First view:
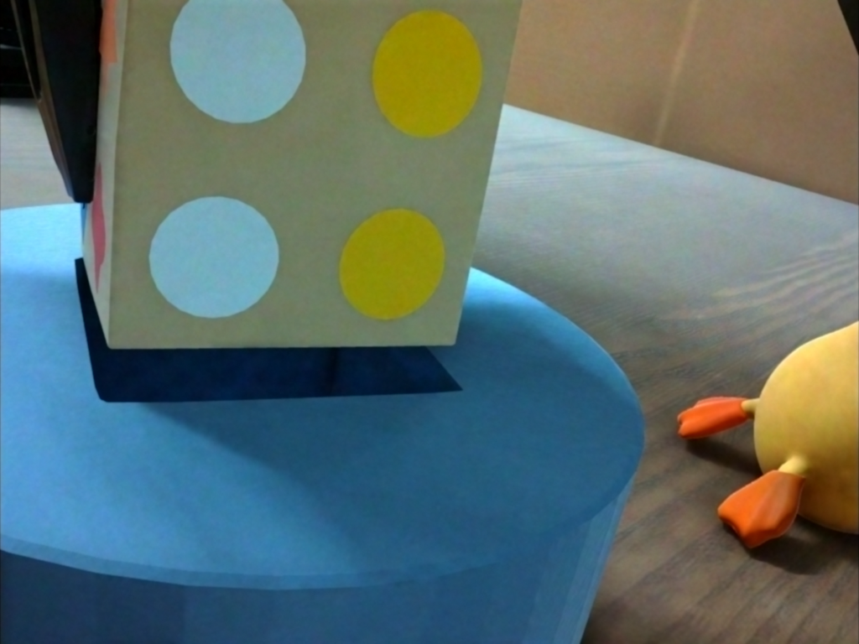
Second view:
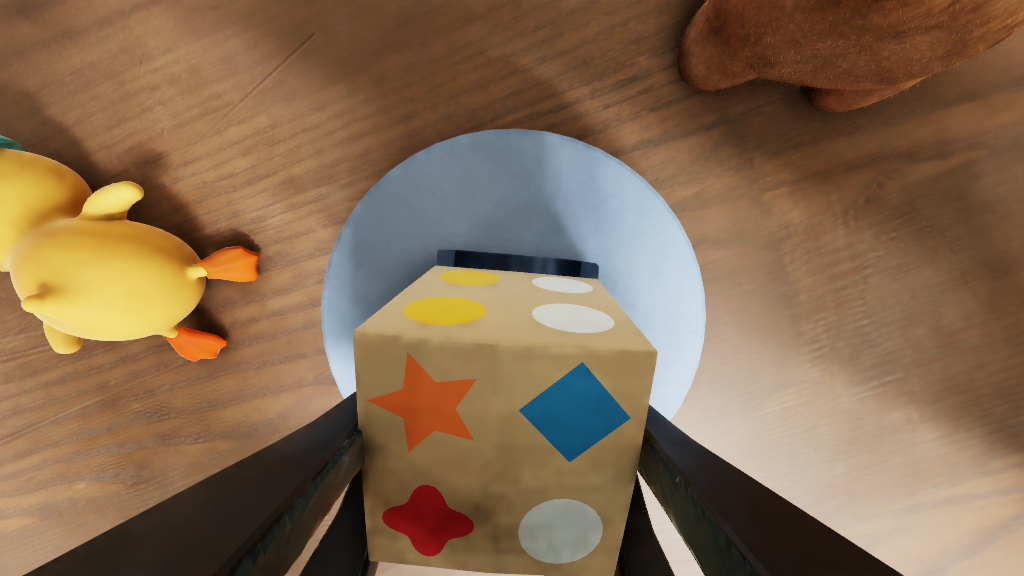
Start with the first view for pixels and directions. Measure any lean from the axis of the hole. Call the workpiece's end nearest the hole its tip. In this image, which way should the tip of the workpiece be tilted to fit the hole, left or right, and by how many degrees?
Left, 2 degrees

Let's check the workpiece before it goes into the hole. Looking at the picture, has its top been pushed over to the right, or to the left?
Left

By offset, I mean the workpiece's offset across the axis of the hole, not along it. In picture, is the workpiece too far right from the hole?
No

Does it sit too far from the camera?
Yes.

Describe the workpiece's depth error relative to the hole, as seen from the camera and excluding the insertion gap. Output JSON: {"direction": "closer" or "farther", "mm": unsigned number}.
{"direction": "farther", "mm": 3.2}

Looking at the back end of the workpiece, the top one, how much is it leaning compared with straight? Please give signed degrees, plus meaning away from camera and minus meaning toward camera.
+4°

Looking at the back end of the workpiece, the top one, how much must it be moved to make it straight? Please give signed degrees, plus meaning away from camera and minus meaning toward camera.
-4°
